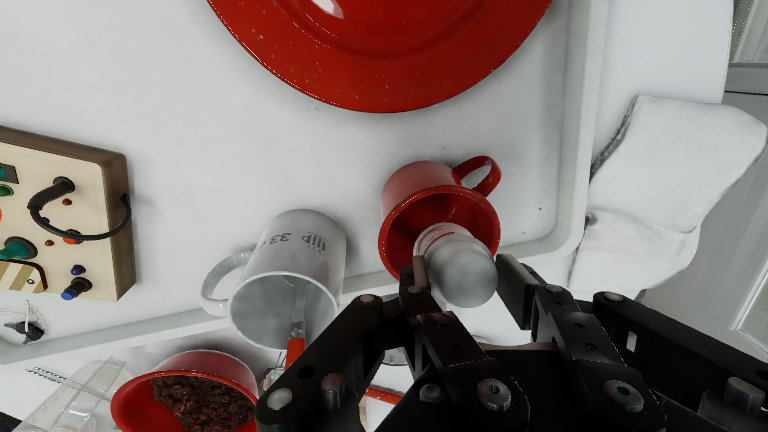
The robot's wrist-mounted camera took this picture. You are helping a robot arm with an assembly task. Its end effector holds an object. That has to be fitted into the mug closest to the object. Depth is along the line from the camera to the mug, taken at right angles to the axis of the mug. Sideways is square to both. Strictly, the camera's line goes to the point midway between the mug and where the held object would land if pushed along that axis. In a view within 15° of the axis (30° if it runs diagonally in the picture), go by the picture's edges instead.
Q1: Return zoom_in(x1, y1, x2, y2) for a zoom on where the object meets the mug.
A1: zoom_in(290, 150, 550, 410)
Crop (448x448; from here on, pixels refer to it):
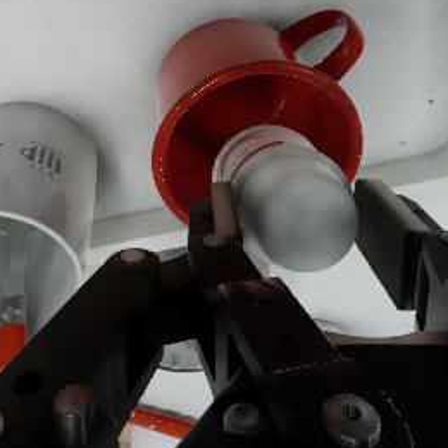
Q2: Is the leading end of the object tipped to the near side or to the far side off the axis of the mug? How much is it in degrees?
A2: 24.9° to the far side
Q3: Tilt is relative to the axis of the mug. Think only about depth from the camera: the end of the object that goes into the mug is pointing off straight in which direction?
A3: Away from the camera
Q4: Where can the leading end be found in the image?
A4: [268, 180]
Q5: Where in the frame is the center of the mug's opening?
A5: [258, 162]
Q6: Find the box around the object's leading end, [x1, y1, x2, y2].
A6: [212, 124, 324, 235]
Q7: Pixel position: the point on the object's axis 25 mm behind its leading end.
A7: [279, 192]
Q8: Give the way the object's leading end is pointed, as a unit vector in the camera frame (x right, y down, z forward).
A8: [0.05, -0.04, 1.00]
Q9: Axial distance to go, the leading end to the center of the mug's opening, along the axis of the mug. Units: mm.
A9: 13.9 mm
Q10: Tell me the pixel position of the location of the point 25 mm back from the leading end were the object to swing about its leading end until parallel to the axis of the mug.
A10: [285, 219]
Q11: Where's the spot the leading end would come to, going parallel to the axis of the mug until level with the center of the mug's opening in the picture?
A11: [260, 162]
